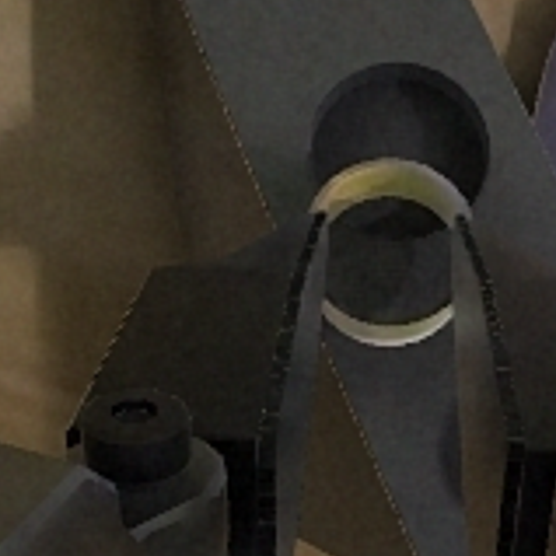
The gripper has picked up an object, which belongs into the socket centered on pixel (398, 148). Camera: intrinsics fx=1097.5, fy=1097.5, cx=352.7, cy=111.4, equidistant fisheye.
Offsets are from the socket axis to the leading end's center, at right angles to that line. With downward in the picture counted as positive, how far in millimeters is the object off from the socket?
+16.1 mm
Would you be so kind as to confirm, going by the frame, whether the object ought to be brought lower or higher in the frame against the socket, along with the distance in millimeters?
Higher, 16.1 mm
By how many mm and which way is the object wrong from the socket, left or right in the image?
1.6 mm left
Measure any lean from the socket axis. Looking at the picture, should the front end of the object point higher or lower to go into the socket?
higher
